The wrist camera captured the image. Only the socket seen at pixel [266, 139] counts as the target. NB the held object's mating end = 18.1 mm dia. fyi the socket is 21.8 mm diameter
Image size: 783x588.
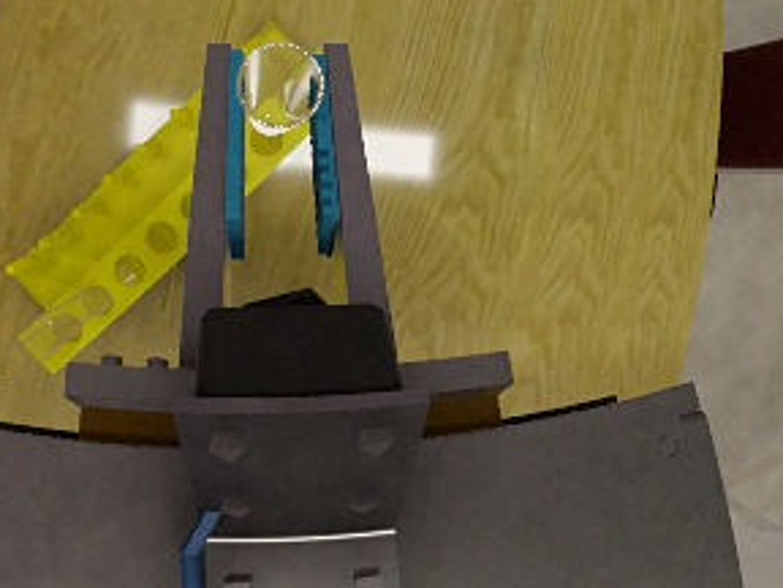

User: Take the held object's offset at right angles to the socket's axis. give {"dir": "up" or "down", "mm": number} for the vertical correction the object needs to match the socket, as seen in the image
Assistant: {"dir": "down", "mm": 11}
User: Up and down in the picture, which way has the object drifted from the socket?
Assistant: Up
